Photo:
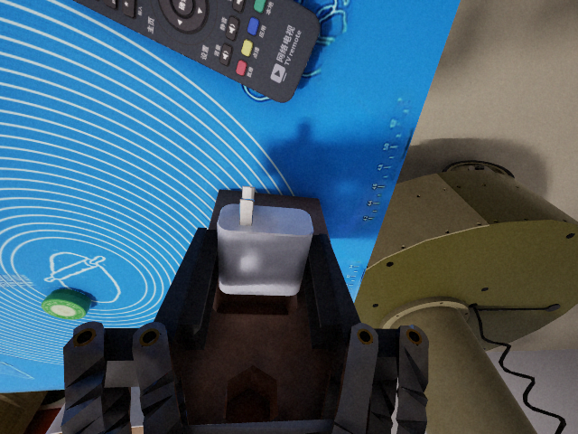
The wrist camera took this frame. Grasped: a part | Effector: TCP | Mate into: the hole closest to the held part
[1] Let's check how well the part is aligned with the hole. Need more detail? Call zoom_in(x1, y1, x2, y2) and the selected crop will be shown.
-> zoom_in(160, 160, 350, 350)
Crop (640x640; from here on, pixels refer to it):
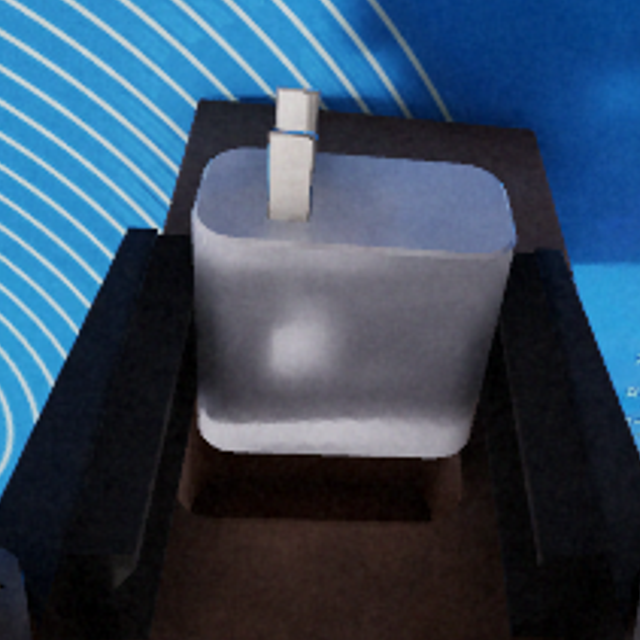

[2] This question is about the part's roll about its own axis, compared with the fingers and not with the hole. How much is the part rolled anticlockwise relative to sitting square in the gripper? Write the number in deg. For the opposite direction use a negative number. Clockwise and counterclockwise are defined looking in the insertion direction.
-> -0.1

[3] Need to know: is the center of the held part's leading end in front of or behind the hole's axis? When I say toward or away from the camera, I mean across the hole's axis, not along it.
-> behind

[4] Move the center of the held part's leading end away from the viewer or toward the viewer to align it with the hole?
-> toward

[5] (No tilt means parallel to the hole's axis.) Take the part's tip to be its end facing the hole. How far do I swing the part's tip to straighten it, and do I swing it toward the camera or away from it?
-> 4.3°, away from the camera

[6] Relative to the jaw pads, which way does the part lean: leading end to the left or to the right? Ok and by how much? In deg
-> 0.6° left

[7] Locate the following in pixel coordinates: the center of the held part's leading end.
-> (338, 399)

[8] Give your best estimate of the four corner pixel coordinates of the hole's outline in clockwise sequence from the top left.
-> (191, 385), (453, 396), (466, 523), (166, 516)

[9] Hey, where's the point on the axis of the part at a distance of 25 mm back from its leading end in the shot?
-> (348, 296)

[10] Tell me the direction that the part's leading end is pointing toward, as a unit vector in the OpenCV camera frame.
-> [-0.13, 0.82, 0.56]

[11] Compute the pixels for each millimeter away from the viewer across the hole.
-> 5.0

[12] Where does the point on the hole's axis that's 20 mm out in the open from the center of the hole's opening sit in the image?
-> (332, 378)

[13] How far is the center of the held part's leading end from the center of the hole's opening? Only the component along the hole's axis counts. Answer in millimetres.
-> 2 mm

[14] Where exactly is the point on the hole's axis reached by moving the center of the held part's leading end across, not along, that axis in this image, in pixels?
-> (324, 445)

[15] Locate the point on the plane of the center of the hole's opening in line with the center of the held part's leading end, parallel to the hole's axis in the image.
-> (337, 405)
